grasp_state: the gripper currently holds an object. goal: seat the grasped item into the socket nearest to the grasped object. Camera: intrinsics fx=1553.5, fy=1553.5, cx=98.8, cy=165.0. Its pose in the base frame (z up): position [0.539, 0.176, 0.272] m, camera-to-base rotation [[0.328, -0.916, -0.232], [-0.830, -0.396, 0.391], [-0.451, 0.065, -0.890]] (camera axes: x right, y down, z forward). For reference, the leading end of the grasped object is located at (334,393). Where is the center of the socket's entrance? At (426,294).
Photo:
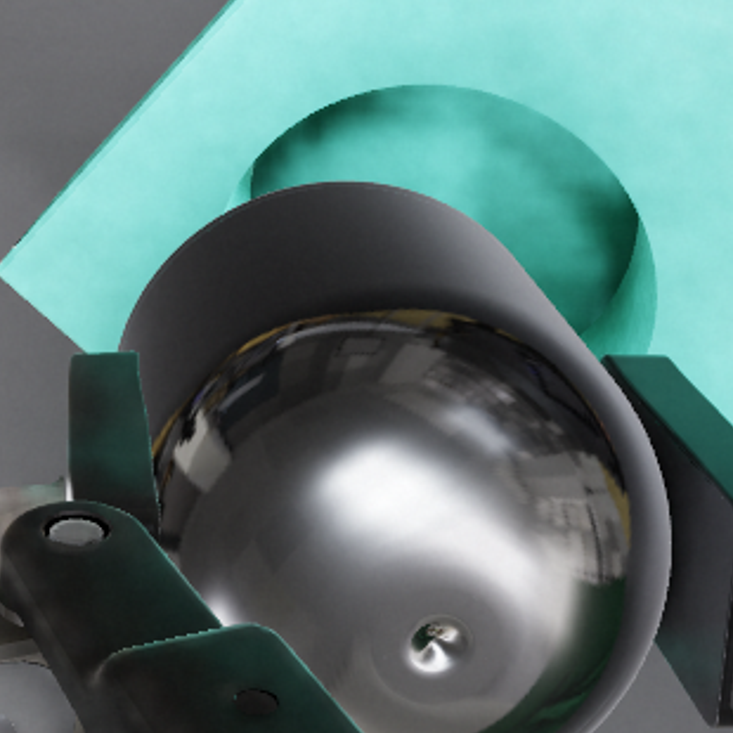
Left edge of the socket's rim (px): (213,250)
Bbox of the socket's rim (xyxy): [211, 84, 657, 488]
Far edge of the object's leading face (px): (301,591)
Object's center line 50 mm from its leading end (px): (429,629)
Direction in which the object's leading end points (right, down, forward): [-0.02, -0.27, 0.96]
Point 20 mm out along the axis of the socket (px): (416,364)
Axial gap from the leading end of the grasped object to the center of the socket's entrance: 12.6 mm
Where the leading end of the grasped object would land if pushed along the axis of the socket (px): (345,349)
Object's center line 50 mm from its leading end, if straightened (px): (271,645)

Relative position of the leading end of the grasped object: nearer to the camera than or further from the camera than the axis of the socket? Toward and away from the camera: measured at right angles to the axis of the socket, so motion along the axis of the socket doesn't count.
Further

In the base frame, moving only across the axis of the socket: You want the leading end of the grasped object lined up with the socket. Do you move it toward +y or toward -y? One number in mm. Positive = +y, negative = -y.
-6.7

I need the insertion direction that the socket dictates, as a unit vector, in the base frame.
[0.15, 0.28, -0.95]

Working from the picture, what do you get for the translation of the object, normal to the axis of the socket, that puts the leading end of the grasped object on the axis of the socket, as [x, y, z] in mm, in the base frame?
[10.8, -6.7, -0.2]

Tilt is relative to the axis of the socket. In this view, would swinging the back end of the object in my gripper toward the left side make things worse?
No

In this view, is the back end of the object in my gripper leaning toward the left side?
No

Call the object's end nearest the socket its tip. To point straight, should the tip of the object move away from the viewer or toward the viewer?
toward

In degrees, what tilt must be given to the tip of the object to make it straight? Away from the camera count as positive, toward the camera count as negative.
-5°

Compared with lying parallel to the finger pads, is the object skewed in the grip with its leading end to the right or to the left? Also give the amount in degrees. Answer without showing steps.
0°

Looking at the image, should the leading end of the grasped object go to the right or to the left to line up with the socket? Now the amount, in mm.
Right, 8.4 mm
